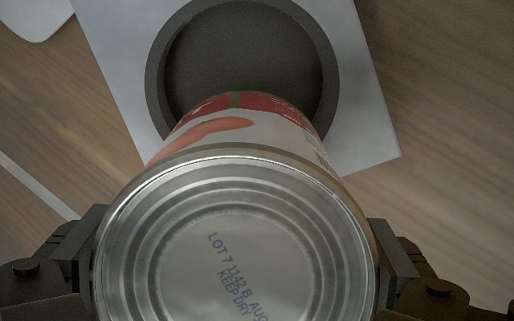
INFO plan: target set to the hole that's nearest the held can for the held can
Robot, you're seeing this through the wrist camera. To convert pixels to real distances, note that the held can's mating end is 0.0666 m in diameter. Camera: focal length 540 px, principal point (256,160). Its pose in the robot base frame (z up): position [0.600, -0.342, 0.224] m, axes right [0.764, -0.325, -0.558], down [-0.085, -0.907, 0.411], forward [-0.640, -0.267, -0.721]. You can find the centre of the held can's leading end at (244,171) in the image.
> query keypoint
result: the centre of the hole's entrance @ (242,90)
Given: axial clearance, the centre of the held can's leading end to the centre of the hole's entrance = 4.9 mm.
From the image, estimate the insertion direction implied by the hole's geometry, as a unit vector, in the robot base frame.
[-0.59, 0.00, -0.81]

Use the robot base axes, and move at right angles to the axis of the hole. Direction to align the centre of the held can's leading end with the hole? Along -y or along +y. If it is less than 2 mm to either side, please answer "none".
+y

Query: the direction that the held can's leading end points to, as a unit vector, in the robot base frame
[-0.60, -0.03, -0.80]

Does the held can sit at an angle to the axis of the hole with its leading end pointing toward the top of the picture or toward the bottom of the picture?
down

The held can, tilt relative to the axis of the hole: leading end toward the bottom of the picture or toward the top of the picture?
down

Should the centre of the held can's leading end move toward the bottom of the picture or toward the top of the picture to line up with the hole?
up

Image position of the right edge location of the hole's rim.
(328,90)

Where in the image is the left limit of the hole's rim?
(155,90)

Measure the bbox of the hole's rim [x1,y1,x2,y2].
[156, 1, 327, 172]

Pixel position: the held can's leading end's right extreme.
(326,171)

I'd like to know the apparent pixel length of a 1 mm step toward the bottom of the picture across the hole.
2.5

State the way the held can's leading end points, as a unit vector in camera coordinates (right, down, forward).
[0.00, -0.25, 0.97]

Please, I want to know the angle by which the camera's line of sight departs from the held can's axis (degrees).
16

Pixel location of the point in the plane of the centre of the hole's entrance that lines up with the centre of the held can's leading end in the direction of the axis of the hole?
(245,167)

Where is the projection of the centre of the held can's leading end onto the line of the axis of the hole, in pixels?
(241,92)

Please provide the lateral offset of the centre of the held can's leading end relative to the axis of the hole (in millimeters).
32
